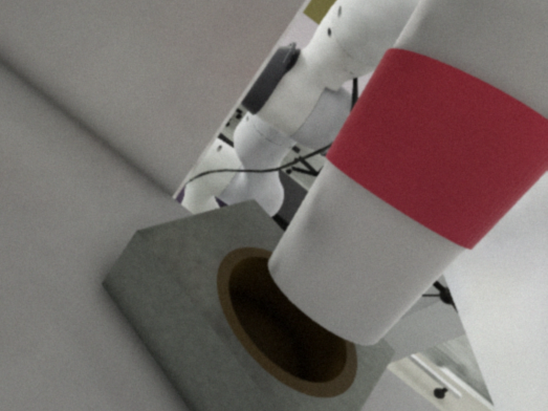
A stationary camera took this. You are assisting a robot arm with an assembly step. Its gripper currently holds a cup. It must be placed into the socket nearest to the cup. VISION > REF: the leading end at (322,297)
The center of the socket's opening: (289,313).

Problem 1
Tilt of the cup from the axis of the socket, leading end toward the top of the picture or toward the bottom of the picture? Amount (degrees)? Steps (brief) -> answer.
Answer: Leading end at (322,297)
50 mm back along its center line: (378,220)
If it were straight, that would be at (390,235)
The difference has a component of 18.4 px toward the top of the picture
At about 2.18 px/mm, that's 18.4 / 2.18 = 8.4 mm
Its rear end leans asin(8.4 / 50) = 10° that way, so its leading end points toward the bottom of the picture
Answer: Down, 10 deg

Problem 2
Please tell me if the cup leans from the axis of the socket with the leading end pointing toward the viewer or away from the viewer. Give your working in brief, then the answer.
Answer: If it were straight, the cup would be seen about 60° from end-on
It's seen about 71° from end-on
Its rear end leans 71 - 60 = 11° away from the viewer, so its leading end points toward the viewer
Answer: Toward

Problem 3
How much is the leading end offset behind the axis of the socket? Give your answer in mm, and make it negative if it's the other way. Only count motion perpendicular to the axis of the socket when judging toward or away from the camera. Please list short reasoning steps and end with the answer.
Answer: Leading end at (322,297), socket at (289,313)
Gap along the axis ≈ 14.6 mm
Pushed straight in, it lands at (304,312)
Its miss has a component of 12.0 px away from the viewer
Scale that way ≈ 1.03 px/mm
Offset = 12.0 / 1.03 = 11.7 mm
Answer: 11.7
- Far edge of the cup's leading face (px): (337,284)
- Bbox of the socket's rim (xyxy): [228, 256, 346, 382]
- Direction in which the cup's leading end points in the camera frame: [-0.49, 0.82, 0.28]
